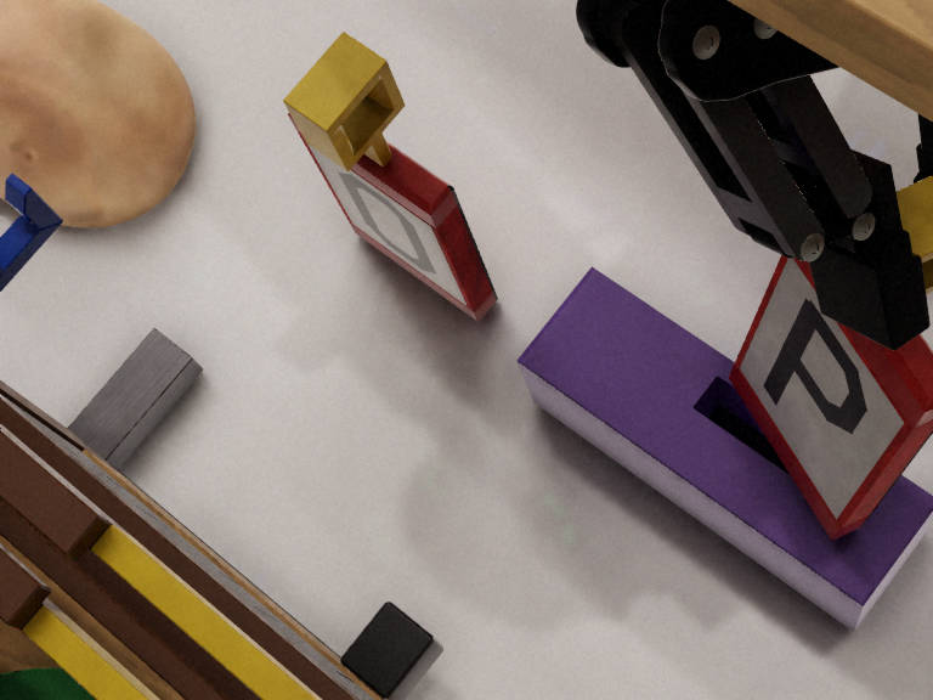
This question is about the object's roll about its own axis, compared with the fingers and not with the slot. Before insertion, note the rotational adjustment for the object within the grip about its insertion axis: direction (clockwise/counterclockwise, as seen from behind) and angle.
Counterclockwise, 8°
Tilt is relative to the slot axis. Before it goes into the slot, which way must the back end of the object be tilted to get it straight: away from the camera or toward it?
The back end must be tilted 9° toward the camera.
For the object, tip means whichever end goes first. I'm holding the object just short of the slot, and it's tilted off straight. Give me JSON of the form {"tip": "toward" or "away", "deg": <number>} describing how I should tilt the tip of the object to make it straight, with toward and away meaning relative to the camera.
{"tip": "away", "deg": 9}
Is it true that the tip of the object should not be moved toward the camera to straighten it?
Yes
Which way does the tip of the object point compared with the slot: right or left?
Left
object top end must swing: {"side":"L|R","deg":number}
{"side":"L","deg":10}
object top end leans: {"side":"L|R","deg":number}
{"side":"R","deg":10}
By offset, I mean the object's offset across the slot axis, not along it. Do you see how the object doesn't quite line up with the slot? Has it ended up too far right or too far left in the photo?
It's ended up too far right.
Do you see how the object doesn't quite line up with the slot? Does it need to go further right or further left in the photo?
It needs to go further left.
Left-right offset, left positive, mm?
-1.6 mm
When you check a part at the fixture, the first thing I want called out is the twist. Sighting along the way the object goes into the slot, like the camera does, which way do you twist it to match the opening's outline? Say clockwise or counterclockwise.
counterclockwise
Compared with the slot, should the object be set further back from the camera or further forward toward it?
Further back
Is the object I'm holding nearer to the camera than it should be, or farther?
It's nearer than it should be.
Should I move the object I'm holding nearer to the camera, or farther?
I should move it farther.
